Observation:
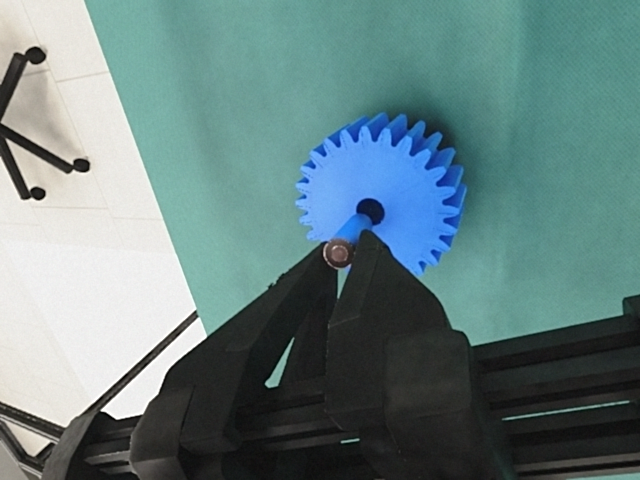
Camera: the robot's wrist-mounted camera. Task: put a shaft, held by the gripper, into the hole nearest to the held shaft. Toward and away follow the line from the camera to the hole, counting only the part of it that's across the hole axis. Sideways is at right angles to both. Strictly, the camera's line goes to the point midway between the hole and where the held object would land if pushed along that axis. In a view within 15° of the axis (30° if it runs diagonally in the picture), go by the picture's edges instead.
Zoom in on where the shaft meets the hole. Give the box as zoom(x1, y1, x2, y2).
zoom(300, 170, 430, 300)
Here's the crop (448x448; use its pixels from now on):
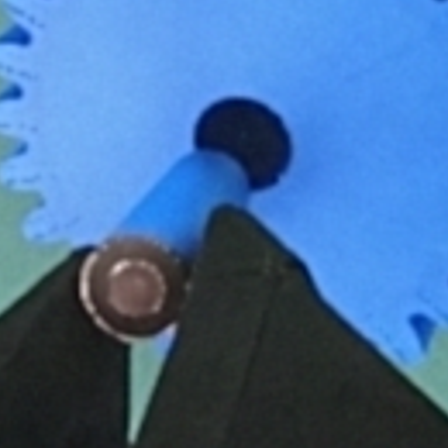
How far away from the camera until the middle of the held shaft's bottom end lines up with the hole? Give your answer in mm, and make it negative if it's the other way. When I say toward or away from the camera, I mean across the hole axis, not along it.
-6.2
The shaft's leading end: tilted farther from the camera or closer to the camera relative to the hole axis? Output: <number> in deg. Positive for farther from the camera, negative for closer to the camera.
+18
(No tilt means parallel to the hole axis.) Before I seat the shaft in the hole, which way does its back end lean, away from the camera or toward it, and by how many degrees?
Toward the camera, by 18 degrees.
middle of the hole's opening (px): [242, 144]
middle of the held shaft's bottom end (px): [207, 191]
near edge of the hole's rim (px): [268, 109]
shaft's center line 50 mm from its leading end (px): [135, 288]
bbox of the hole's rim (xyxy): [196, 99, 289, 188]
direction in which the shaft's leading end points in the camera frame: [0.24, -0.24, 0.94]
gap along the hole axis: 5.5 mm
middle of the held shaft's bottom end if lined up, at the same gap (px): [230, 160]
